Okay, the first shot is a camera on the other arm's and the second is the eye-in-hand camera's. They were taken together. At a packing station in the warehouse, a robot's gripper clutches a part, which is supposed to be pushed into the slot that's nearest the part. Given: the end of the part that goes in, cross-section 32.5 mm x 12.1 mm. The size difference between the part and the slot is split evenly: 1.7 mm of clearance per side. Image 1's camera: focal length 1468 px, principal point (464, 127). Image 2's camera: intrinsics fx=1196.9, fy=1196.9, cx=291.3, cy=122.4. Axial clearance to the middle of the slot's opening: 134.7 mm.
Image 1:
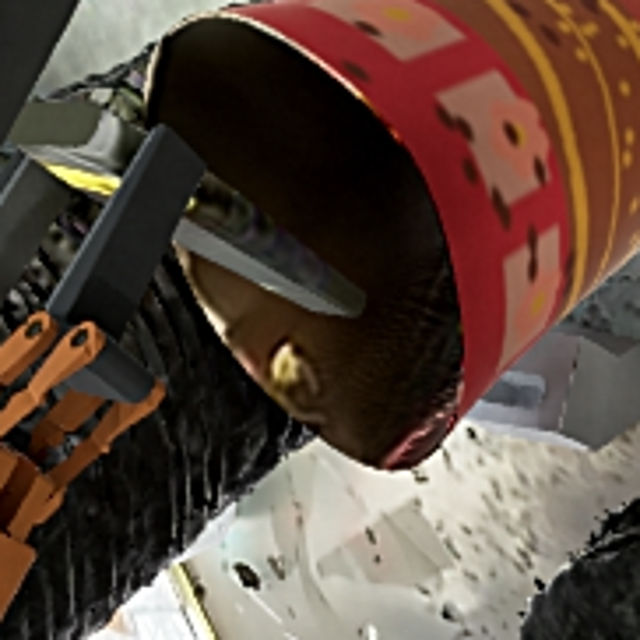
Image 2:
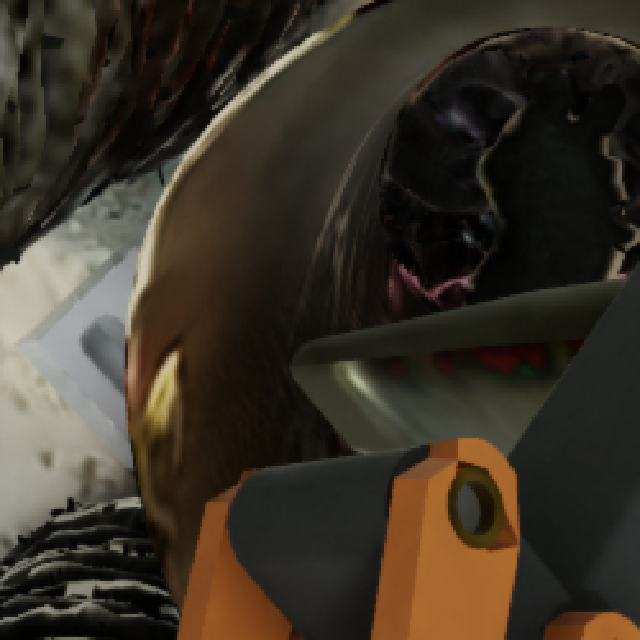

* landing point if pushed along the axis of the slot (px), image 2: (149, 399)
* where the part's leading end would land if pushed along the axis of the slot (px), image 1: (531, 396)
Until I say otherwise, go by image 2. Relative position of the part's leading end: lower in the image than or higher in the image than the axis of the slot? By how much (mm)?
11 mm lower
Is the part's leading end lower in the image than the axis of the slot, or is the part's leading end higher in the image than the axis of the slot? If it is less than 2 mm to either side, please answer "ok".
lower
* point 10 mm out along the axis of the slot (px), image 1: (497, 382)
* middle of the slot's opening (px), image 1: (510, 388)
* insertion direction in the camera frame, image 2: [-0.41, 0.21, 0.89]
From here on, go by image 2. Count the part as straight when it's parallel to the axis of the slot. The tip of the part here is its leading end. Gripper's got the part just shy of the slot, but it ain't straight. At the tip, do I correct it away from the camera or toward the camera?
Away
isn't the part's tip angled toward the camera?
yes
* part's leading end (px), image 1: (336, 300)
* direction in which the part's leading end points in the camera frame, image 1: [0.50, 0.44, 0.75]
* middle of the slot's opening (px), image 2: (128, 365)
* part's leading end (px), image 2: (336, 396)
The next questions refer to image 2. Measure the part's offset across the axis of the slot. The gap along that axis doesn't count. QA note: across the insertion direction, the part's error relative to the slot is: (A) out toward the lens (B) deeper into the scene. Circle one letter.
B
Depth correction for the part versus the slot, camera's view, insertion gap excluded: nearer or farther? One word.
nearer
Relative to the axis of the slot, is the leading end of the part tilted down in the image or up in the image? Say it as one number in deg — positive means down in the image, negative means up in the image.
-2
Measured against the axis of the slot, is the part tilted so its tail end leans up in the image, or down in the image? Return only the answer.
down
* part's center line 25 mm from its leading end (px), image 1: (297, 276)
